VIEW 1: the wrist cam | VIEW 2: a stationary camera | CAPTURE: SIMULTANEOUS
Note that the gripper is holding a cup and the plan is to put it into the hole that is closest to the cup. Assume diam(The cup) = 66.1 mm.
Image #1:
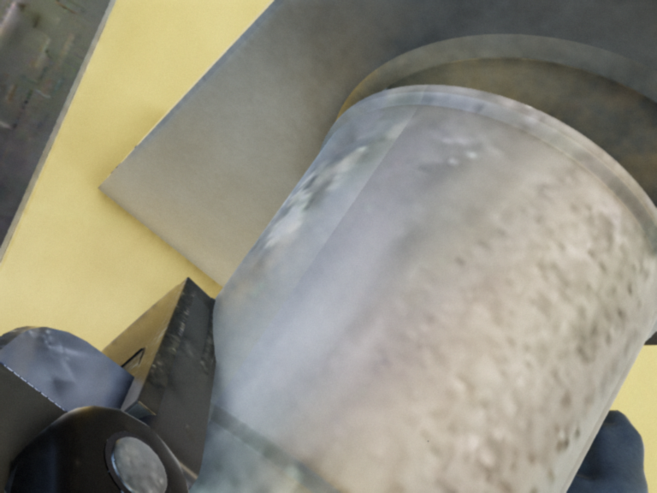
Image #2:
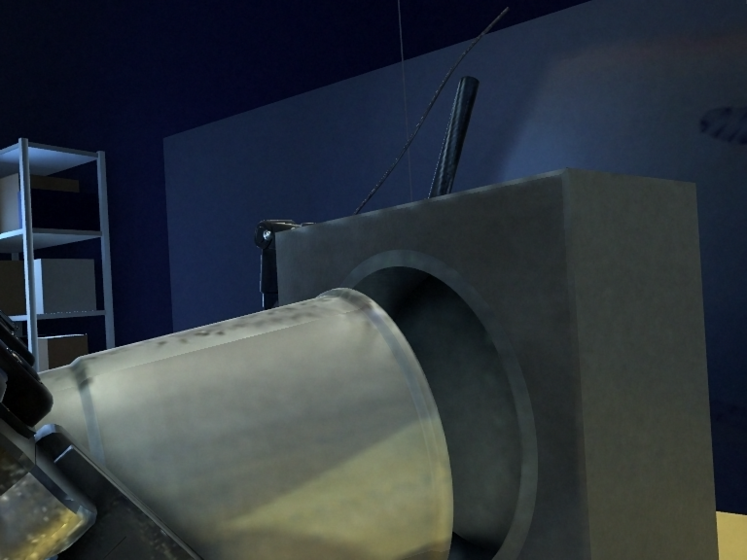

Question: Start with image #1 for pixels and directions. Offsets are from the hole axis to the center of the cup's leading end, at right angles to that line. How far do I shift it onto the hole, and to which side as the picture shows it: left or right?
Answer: 4.5 mm to the right
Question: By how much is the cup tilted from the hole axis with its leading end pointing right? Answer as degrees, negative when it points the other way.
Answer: +8
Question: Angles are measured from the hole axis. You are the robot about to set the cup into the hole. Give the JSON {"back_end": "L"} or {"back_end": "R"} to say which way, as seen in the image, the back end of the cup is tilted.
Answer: {"back_end": "L"}
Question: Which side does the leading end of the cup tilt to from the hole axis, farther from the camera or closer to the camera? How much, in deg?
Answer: farther, 1°
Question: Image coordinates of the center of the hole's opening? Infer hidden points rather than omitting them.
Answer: (507,212)
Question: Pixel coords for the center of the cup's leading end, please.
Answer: (470,239)
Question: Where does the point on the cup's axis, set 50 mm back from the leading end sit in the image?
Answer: (313,482)
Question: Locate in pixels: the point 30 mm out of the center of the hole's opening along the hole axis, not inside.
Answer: (455,348)
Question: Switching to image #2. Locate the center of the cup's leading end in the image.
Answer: (362,438)
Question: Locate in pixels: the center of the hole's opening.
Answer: (401,419)
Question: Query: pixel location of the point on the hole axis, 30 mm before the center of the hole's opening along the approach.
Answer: (280,447)
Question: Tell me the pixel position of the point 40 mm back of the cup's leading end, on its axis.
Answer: (173,492)
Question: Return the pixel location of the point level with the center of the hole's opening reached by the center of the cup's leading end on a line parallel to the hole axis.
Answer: (393,431)
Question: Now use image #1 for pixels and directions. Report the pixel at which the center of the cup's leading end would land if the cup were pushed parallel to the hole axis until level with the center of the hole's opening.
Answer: (484,205)
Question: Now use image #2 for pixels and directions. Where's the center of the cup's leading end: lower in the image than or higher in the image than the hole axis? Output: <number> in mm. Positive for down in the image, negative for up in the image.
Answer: +2.1
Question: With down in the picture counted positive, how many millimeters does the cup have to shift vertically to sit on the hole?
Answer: -2.1 mm
